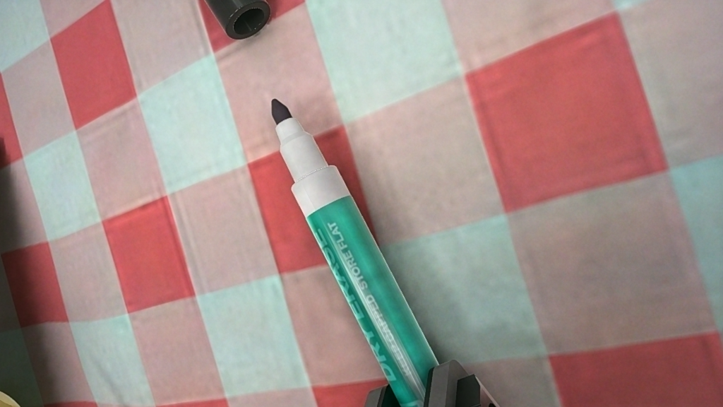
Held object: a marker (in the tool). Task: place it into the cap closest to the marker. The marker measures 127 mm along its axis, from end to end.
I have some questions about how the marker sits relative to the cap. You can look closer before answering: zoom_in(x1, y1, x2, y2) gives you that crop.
zoom_in(150, 0, 380, 230)
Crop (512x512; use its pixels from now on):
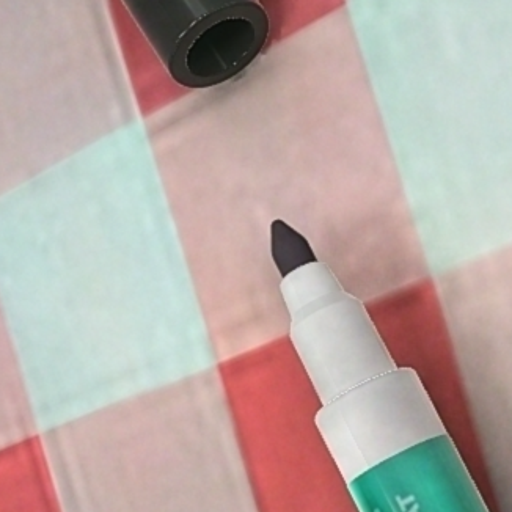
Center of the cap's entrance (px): (221, 48)
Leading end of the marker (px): (275, 221)
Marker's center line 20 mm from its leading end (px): (342, 352)
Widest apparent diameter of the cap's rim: 77 px
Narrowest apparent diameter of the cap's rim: 44 px
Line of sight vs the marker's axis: 70.1 degrees
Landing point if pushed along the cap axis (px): (164, 60)
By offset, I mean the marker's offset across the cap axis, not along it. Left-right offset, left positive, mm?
7.5 mm
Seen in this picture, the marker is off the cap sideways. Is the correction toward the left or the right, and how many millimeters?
Toward the right, 7.5 mm
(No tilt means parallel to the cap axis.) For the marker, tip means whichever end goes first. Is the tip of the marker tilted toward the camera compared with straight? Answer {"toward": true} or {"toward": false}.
{"toward": true}
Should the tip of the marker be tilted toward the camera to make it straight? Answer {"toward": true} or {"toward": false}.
{"toward": false}
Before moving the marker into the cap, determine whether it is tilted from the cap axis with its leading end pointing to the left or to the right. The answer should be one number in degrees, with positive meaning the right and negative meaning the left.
7.4
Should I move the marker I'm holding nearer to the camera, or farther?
I should move it farther.
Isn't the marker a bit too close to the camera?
Yes
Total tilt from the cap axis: 8.6 degrees
